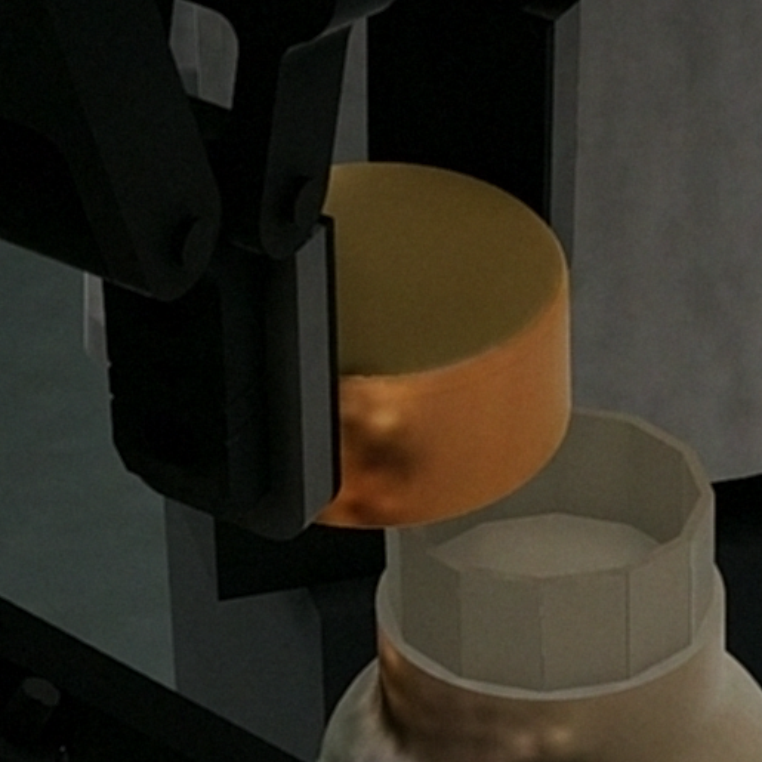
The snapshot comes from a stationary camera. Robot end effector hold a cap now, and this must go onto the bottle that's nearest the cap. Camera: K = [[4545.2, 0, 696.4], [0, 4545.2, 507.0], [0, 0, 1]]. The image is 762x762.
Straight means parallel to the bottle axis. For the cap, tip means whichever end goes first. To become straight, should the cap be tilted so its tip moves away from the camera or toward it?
It should be tilted so its tip moves toward the camera.

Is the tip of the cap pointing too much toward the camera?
No

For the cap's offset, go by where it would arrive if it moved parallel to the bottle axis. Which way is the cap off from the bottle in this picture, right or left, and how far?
Left, 17.8 mm

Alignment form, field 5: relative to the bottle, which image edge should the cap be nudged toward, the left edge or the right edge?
Right edge

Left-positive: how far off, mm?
17.8 mm

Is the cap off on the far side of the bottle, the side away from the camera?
Yes

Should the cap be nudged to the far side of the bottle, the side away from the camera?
No
